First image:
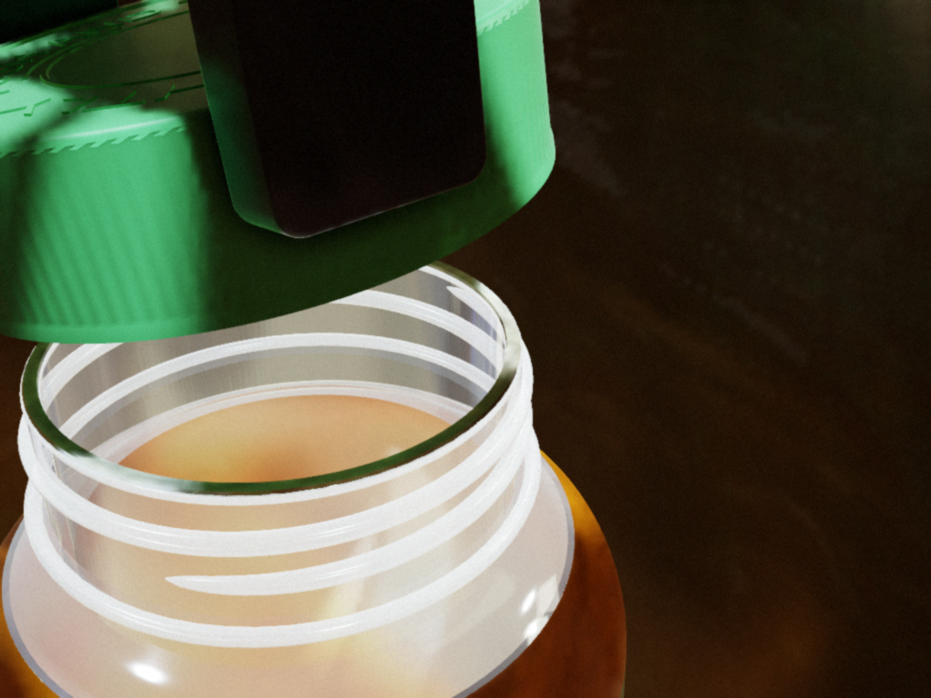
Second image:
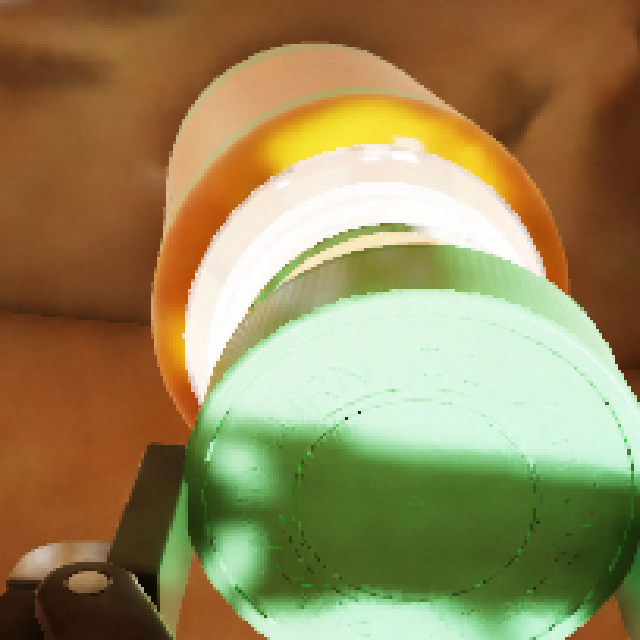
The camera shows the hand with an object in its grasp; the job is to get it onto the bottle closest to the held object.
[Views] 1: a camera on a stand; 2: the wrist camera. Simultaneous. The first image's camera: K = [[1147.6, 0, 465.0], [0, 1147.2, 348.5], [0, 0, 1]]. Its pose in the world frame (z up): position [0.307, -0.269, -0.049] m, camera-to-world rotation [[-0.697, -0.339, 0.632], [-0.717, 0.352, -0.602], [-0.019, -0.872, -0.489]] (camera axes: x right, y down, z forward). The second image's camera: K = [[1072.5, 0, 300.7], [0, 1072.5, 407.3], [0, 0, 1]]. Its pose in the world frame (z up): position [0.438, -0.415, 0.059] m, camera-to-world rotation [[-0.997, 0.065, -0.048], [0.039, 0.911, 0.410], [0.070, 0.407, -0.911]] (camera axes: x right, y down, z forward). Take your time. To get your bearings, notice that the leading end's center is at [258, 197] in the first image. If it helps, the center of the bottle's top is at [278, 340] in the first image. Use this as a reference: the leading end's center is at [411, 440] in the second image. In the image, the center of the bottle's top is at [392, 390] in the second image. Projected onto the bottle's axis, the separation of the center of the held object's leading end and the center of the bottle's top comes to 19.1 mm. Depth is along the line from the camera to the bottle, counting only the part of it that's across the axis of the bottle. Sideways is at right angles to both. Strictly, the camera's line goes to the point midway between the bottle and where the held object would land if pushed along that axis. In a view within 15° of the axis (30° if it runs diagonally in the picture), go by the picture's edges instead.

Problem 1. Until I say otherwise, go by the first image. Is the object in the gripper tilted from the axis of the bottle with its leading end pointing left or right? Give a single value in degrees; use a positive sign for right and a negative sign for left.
9
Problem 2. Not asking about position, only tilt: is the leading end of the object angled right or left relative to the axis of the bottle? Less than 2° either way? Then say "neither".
Right
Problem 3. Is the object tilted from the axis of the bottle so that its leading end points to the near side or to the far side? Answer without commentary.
Near side
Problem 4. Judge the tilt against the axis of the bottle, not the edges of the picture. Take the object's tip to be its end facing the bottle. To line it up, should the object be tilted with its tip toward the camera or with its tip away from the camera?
Tilt it 3° with its tip away from the camera.
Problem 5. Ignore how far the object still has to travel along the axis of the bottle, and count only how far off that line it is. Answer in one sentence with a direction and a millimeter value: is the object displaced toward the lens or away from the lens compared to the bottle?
It is displaced 0.6 mm toward the lens.
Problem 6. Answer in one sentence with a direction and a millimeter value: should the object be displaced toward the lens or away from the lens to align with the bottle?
It should be displaced 0.6 mm away from the lens.
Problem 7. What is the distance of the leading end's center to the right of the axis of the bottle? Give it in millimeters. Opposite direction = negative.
-0.5
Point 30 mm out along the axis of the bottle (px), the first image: [252, 103]
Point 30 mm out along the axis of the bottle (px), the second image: [421, 467]
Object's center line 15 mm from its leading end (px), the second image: [414, 492]
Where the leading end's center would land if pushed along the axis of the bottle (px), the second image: [393, 394]
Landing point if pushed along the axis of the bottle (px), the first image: [275, 343]
